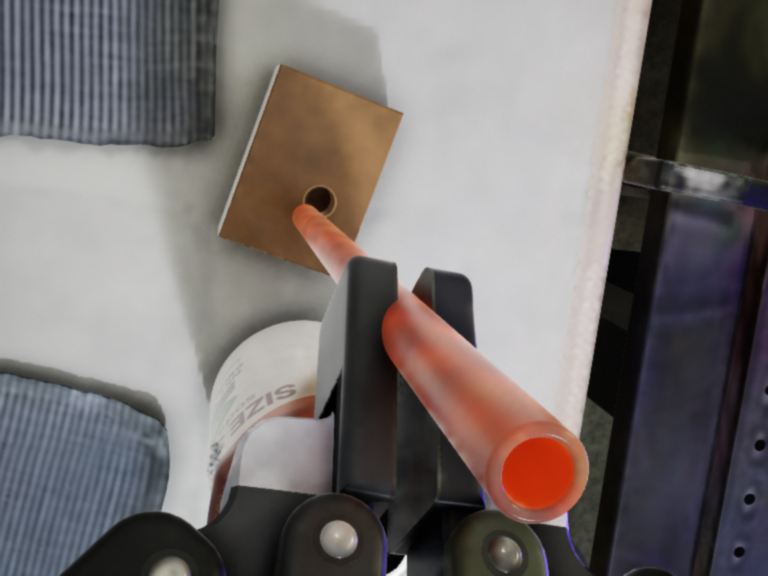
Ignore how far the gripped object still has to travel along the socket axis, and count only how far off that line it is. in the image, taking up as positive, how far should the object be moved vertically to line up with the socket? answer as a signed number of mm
+4.0 mm
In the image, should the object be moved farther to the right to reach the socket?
Yes
